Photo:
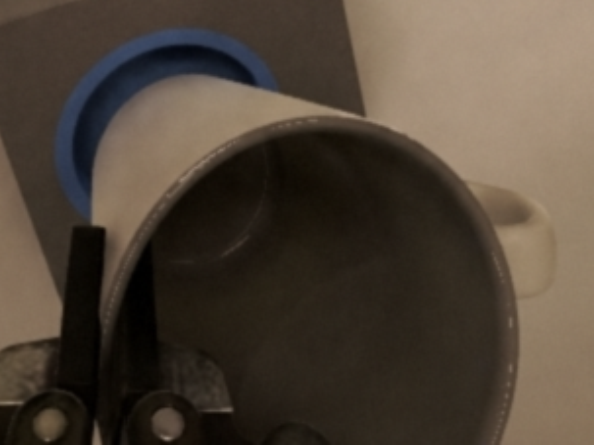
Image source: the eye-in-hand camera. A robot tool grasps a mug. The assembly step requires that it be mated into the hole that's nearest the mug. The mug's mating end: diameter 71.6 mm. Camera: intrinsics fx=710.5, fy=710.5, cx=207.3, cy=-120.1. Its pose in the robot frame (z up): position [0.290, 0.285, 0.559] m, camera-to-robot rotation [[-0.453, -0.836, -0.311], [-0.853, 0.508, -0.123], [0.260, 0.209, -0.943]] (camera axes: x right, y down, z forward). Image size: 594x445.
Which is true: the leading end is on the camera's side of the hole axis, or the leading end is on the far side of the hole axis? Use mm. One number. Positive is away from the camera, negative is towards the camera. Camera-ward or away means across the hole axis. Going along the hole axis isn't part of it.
+6.1
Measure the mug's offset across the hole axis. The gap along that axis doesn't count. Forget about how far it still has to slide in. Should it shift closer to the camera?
Yes
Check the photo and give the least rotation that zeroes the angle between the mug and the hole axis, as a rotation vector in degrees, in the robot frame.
[-8, -19, 0]
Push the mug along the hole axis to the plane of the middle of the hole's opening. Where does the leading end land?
(180, 150)
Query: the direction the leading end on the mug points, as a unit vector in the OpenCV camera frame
[-0.22, 0.14, 0.97]
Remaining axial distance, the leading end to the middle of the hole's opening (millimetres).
14.8 mm
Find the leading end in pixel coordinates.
(189, 173)
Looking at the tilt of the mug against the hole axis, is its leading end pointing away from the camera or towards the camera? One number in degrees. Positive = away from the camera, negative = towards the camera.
+20
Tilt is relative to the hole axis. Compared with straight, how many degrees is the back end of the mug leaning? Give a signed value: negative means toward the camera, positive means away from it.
-20°
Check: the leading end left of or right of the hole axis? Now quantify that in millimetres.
0.7 mm right
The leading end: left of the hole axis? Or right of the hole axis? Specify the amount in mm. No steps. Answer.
0.7 mm right
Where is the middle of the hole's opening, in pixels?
(173, 137)
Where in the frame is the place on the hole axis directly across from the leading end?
(182, 160)
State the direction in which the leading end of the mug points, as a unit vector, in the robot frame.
[-0.32, 0.13, -0.94]
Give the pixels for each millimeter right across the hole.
2.7
